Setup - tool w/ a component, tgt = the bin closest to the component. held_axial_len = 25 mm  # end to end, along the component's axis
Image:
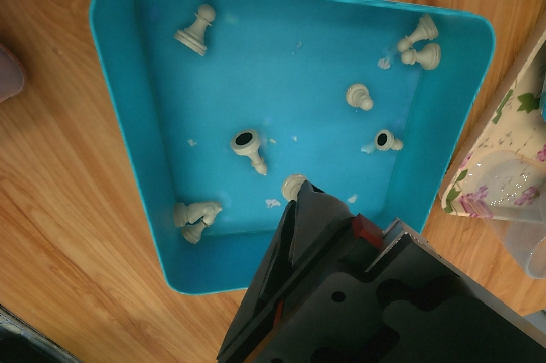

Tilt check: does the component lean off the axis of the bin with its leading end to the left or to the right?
Left
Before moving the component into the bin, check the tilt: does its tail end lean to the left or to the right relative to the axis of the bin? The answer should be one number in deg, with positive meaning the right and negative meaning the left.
13
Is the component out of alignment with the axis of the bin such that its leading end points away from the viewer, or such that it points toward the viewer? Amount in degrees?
0°
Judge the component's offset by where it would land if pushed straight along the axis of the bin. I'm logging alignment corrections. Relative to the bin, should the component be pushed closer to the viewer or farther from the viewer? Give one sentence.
It should be pushed farther from the viewer.
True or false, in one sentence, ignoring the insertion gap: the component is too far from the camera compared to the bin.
False, it is not too far from the camera.
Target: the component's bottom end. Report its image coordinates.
(294, 186)
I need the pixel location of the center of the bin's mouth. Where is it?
(313, 181)
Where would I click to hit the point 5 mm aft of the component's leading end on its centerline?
(298, 190)
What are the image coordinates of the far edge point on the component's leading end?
(299, 197)
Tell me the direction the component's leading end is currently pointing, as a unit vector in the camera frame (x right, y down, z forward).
[-0.46, -0.46, 0.76]
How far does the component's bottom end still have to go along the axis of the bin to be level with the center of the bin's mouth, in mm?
4.0 mm
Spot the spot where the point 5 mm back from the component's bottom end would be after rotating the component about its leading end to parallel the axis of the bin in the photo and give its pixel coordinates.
(296, 191)
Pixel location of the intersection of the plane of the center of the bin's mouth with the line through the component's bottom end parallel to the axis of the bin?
(293, 182)
